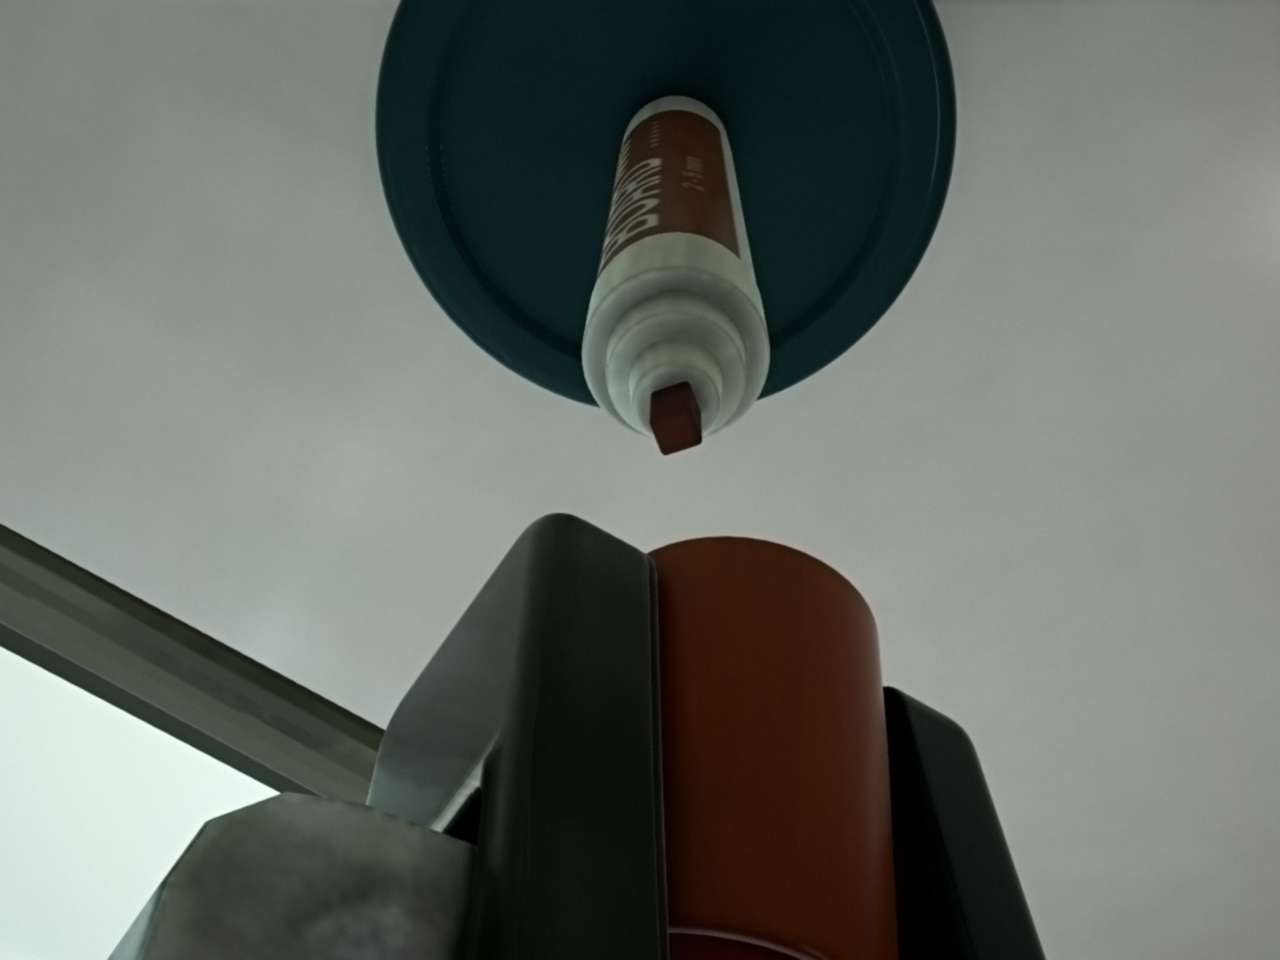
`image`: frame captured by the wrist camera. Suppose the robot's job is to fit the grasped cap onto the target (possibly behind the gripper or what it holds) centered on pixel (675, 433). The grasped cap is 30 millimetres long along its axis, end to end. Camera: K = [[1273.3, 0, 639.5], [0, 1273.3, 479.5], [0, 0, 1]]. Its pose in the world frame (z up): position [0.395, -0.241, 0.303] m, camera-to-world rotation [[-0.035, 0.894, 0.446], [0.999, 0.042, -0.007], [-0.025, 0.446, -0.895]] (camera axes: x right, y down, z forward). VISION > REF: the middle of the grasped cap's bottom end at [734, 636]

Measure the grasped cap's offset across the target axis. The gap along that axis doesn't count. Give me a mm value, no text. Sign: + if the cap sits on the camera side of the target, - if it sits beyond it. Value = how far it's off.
-2.3
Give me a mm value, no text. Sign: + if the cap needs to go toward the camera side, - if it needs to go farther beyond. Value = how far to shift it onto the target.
2.3
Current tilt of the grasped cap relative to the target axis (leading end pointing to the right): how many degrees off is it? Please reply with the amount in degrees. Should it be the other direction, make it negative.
6.6
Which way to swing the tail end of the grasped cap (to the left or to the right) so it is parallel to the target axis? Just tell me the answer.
Right
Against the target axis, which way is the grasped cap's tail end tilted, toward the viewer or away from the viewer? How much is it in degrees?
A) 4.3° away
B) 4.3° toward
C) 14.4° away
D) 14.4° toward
C
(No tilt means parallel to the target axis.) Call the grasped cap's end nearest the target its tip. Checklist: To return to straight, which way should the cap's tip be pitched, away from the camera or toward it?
The tip should be pitched 14.4° away from the camera.
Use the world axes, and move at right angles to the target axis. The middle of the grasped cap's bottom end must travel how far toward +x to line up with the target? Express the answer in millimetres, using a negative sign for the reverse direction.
-1.9
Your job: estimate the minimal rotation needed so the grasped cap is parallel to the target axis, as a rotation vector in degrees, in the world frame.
[-5, -15, 0]
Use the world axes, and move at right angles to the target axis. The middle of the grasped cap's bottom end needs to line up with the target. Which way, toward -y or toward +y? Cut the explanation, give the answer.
-y
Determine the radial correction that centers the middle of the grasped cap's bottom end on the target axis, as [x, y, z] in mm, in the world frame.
[-1.9, -3.9, 0.0]
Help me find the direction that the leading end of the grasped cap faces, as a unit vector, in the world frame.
[-0.26, 0.09, -0.96]
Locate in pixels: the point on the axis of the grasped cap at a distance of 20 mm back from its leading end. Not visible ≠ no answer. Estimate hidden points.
[708, 921]
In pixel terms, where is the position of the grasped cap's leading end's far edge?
[740, 726]
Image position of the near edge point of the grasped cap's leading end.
[728, 532]
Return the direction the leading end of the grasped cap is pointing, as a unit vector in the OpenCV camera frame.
[0.12, -0.65, 0.75]
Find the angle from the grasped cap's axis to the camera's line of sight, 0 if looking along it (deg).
48.1°
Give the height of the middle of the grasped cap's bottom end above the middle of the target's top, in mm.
26.8 mm
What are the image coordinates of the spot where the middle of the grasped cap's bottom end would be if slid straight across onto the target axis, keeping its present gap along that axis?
[676, 607]
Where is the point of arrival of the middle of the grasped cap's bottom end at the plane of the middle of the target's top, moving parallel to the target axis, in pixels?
[721, 456]
